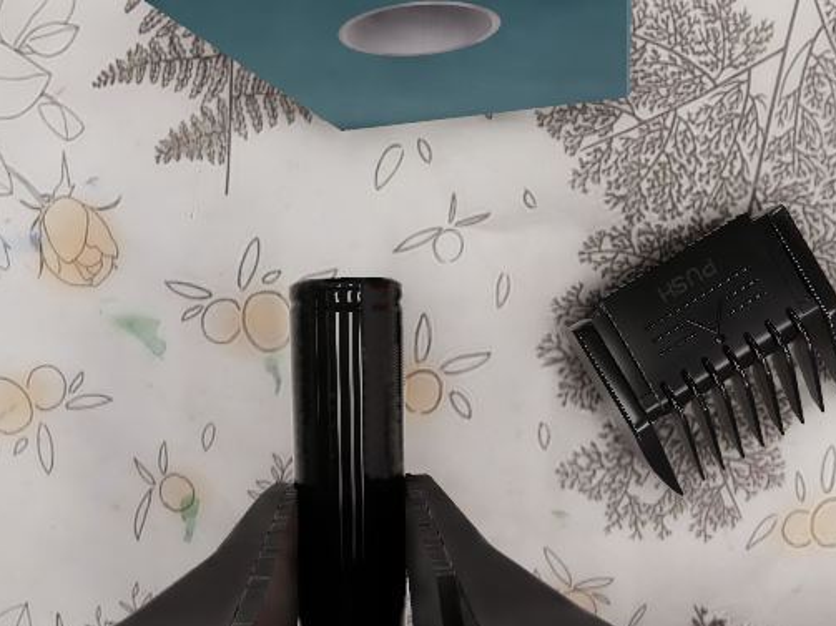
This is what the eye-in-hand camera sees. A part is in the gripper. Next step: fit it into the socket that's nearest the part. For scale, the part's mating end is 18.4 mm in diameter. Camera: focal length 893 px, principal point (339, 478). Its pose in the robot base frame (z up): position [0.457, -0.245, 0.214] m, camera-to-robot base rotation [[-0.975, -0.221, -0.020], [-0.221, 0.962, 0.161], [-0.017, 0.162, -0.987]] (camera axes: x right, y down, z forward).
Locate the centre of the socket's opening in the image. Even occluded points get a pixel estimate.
(418, 31)
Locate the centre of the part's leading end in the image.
(345, 280)
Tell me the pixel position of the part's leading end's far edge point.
(347, 283)
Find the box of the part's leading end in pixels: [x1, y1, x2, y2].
[287, 276, 403, 283]
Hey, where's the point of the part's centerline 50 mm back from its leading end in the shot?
(351, 586)
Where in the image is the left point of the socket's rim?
(345, 35)
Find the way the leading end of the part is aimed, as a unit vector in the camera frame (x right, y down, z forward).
[-0.02, -0.99, -0.16]
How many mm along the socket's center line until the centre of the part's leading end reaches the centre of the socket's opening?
33 mm
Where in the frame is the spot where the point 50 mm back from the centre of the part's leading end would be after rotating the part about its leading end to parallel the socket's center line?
(358, 586)
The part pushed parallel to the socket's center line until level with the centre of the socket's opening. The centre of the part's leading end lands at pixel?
(335, 56)
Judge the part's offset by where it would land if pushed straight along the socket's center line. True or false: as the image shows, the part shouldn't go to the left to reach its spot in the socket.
True
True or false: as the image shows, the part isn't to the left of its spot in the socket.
False
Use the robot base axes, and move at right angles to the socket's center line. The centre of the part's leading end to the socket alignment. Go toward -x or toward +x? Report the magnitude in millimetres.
-x, 11 mm
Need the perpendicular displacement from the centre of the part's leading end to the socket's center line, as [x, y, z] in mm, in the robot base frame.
[-11.4, -3.1, 9.7]
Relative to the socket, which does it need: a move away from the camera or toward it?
toward
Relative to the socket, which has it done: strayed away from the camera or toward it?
away
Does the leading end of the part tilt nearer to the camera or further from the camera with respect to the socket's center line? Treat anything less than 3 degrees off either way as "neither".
neither
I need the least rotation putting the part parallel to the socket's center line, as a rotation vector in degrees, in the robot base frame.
[0, 0, 1]
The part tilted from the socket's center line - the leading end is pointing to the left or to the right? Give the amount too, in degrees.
right, 1 degree
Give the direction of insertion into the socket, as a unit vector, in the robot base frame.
[0.26, -0.96, 0.00]
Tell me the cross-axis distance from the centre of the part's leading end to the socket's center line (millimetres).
15 mm
